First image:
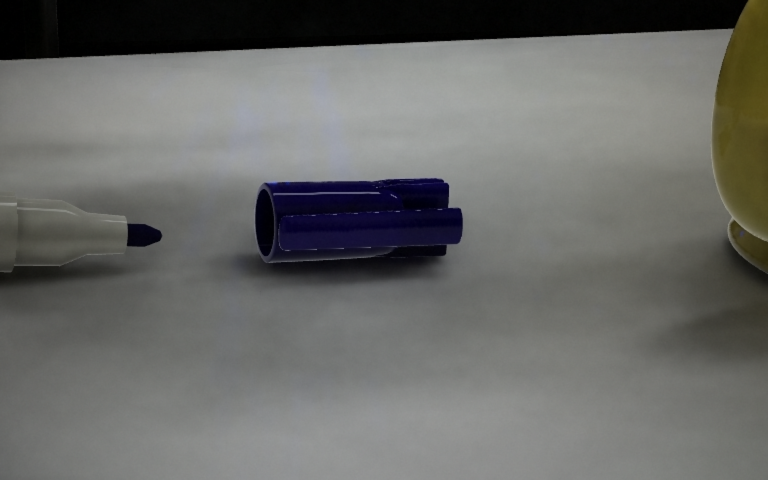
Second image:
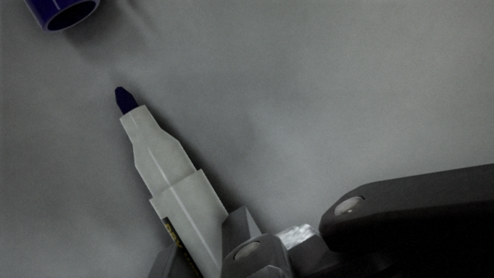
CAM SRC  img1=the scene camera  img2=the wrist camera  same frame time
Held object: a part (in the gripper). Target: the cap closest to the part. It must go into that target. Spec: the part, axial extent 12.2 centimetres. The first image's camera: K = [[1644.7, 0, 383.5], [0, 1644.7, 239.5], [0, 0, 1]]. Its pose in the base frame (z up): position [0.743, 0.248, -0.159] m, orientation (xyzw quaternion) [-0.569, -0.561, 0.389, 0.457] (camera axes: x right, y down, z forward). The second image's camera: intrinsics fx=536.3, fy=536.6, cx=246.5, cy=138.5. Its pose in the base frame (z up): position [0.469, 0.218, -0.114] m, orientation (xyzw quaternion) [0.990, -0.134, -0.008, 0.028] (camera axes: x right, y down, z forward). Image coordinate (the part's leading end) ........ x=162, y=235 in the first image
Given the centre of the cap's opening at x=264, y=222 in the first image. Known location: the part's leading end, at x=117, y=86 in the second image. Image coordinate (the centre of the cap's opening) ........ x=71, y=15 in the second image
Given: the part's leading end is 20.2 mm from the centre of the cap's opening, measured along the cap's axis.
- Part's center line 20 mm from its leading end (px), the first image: x=57, y=232
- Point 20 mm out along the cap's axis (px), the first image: x=164, y=226
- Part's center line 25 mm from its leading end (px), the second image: x=168, y=172
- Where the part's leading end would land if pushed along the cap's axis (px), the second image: x=73, y=17
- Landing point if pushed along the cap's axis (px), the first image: x=263, y=232

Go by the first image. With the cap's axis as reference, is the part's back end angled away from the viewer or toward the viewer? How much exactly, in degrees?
1 deg toward

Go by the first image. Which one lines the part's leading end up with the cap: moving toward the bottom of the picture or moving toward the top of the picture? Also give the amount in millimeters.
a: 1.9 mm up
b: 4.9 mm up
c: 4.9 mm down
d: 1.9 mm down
a

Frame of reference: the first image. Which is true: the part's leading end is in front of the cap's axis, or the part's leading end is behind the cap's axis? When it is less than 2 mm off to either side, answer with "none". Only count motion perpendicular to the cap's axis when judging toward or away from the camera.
none

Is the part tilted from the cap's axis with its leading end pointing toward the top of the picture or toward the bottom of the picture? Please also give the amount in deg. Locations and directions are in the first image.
4 deg down

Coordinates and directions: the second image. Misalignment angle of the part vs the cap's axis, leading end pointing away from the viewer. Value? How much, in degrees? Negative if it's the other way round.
3
